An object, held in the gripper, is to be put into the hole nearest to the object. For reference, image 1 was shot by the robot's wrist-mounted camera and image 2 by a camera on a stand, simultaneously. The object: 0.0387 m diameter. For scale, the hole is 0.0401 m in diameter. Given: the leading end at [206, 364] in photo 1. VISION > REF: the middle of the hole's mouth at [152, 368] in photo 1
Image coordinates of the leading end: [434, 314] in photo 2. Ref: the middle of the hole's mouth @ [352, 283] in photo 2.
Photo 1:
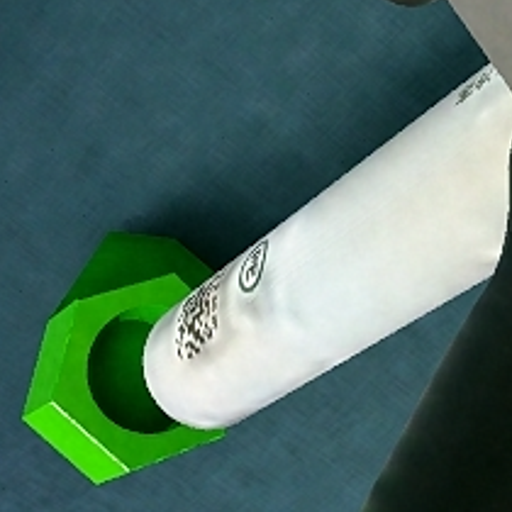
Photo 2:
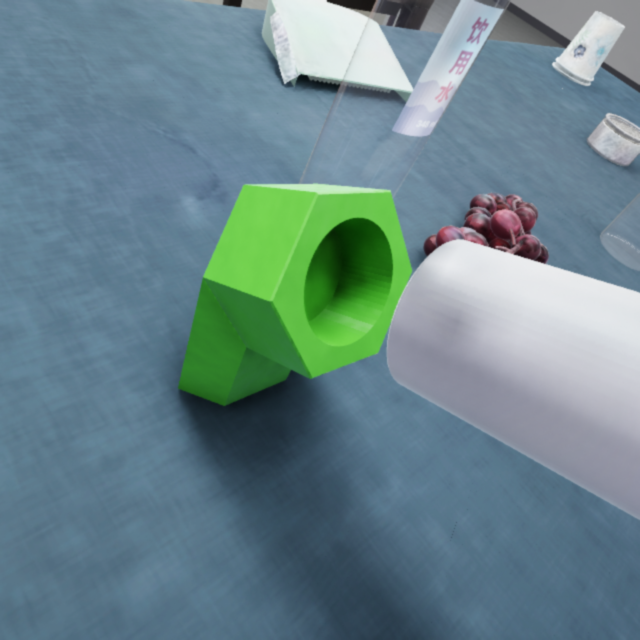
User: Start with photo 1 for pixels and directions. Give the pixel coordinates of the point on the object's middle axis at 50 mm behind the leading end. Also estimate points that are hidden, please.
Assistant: [284, 311]
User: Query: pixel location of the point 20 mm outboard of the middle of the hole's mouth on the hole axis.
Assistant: [173, 356]
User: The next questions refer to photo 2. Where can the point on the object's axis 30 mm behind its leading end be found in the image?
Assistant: [554, 366]
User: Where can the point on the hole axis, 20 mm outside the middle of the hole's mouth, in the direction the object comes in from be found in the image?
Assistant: [405, 298]
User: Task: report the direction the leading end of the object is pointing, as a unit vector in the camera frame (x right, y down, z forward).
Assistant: [-0.70, -0.37, 0.62]
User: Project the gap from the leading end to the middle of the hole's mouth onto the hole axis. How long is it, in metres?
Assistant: 0.0340 m
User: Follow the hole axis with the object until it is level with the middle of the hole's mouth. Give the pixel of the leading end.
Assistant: [336, 286]
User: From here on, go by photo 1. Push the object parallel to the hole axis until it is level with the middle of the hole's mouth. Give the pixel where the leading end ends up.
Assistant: [168, 383]
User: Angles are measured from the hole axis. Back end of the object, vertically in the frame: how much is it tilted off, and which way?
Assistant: 4°, up
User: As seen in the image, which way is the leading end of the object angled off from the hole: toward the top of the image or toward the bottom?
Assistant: bottom
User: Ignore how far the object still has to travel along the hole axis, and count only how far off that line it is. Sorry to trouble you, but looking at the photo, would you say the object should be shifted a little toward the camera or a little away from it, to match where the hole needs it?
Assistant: toward
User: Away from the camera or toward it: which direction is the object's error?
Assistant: Away from the camera.
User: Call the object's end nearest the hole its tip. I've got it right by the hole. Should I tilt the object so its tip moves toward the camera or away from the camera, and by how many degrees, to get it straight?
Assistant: Tip away from the camera, 7°
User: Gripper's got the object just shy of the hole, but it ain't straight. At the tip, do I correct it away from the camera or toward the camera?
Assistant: Away
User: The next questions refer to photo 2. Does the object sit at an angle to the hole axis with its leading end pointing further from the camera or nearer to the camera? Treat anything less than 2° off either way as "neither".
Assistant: nearer
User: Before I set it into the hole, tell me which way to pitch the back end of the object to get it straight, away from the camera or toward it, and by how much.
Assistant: Toward the camera by 3°
